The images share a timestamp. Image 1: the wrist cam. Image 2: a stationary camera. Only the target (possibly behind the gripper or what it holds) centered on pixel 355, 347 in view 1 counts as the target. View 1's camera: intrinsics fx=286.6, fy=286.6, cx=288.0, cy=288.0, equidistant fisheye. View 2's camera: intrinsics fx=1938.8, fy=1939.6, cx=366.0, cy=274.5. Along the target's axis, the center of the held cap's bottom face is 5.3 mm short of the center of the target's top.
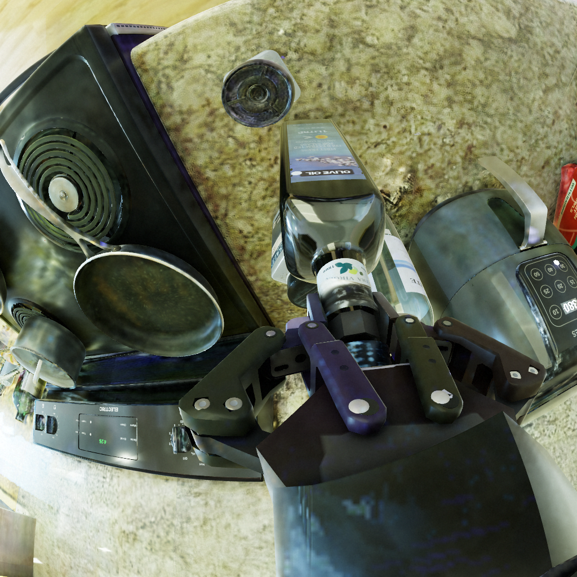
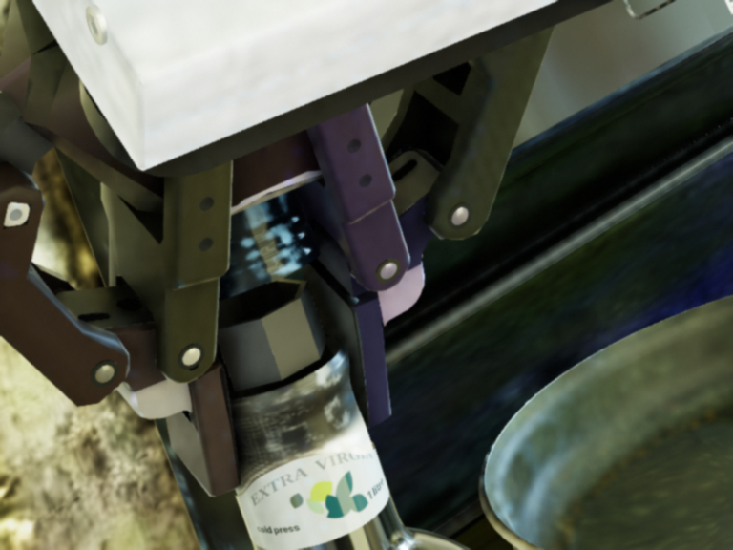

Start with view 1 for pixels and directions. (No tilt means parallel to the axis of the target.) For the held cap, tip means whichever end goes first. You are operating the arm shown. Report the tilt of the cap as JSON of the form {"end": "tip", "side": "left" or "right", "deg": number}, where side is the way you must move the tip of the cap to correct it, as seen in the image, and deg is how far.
{"end": "tip", "side": "left", "deg": 3}
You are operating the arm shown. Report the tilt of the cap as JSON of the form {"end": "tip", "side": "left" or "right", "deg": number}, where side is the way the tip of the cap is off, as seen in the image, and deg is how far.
{"end": "tip", "side": "right", "deg": 3}
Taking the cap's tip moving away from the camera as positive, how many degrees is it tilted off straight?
-10°
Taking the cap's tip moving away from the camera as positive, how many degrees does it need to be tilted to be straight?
10°
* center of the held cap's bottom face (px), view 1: (356, 352)
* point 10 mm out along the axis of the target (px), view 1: (358, 364)
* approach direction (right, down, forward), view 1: [-0.02, -0.73, 0.68]
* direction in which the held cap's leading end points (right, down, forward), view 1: [-0.02, -0.84, 0.55]
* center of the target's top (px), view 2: (247, 303)
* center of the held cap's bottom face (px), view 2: (249, 281)
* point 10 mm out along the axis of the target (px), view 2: (232, 260)
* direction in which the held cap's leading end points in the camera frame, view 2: [0.36, 0.93, 0.12]
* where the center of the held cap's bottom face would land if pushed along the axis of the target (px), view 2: (257, 304)
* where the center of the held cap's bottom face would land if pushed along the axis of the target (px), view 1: (355, 343)
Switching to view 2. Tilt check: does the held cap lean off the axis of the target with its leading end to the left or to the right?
right
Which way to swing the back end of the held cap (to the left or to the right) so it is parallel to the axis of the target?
right
